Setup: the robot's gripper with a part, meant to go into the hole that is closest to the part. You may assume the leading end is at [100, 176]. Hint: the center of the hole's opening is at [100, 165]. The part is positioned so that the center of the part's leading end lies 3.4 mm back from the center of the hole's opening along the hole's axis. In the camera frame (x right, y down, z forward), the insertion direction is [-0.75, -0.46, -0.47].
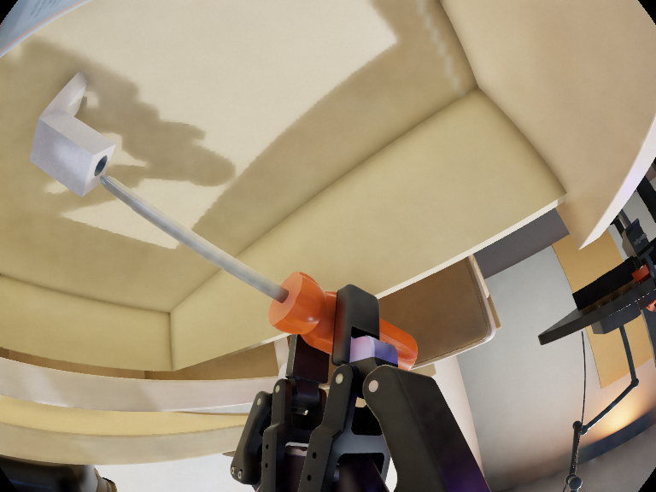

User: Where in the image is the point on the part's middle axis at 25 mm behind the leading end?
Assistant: [142, 207]

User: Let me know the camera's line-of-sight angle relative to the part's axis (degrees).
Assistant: 65°

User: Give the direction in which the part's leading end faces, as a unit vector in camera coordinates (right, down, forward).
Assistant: [-0.76, -0.52, -0.39]

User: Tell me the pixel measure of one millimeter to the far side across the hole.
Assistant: 0.8

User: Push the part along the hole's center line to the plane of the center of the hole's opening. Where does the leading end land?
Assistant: [94, 172]

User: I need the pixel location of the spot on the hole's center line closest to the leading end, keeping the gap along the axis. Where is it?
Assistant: [106, 169]

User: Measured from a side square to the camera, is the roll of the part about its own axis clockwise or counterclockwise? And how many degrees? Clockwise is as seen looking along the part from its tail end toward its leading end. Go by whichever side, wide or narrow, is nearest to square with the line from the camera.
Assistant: Hard to tell from this view: probably between 25° counterclockwise and 59° counterclockwise. A closer look or another angle would help.

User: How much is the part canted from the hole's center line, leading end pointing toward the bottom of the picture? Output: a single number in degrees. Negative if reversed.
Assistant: -4

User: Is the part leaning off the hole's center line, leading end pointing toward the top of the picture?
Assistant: Yes

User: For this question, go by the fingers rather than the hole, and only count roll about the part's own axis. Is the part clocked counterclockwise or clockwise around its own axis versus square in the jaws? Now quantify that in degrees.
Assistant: Unclear from this view: somewhere between 40° clockwise and 6° clockwise. A closer look or another angle would help.

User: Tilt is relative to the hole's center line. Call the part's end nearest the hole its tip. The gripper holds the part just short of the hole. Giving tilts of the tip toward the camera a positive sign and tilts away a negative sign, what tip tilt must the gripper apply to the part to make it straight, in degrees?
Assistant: +4°

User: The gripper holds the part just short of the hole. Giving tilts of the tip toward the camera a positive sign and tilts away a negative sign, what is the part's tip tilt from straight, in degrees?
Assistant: -4°

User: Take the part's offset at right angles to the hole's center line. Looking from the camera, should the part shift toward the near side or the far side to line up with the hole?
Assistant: Far side

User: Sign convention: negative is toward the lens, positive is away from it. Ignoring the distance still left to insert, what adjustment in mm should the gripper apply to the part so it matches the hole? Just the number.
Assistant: 2.1
